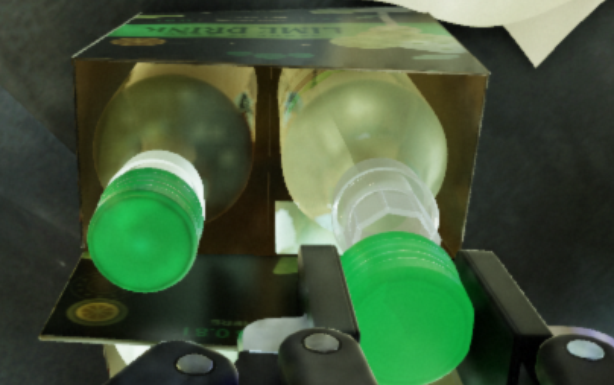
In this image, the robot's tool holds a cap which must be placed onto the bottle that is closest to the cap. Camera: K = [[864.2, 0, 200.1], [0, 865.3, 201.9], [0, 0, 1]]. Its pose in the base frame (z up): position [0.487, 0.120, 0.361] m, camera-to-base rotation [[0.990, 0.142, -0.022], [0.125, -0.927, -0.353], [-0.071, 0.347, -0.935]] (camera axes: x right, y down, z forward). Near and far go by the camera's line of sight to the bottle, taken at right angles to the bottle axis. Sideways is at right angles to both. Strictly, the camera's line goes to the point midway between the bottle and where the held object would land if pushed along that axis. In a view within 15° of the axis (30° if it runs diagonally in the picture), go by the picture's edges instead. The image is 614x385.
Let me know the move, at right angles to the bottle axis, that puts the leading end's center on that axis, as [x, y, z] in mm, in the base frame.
[4.0, -0.7, 0.0]
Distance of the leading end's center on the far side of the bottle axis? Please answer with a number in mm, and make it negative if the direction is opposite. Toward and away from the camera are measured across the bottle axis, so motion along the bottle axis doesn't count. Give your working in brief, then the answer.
Leading end at (390, 286), bottle at (394, 249)
Gap along the axis ≈ 21.6 mm
Pushed straight on, it lands at (377, 243)
Its miss has a component of 10.5 px toward the camera
Scale that way ≈ 4.15 px/mm
Offset = 10.5 / 4.15 = 2.5 mm
Answer: -2.5
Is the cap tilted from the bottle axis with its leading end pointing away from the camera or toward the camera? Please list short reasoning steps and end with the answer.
Leading end at (390, 286)
10 mm back along its center line: (399, 310)
If it were straight, that would be at (398, 309)
The difference has a component of 1.5 px away from the camera
At about 4.79 px/mm, that's 1.5 / 4.79 = 0.3 mm
Its back end leans asin(0.3 / 10) = 2° that way, so its leading end points toward the camera
Answer: Toward
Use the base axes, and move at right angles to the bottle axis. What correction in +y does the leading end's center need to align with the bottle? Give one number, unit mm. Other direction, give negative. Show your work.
Move right ≈ 3.2 mm, along [0.88, 0.47, 0.00]
Move away from the camera ≈ 2.5 mm, along [0.47, -0.88, 0.00]
y: 3.2 × 0.47 + 2.5 × -0.88 = -0.7 mm
Answer: -0.7
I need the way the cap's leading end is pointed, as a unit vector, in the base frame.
[-0.02, 0.02, -1.00]
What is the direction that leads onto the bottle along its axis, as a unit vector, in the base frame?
[0.00, 0.00, -1.00]
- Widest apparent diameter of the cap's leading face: 129 px
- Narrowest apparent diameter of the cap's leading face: 112 px
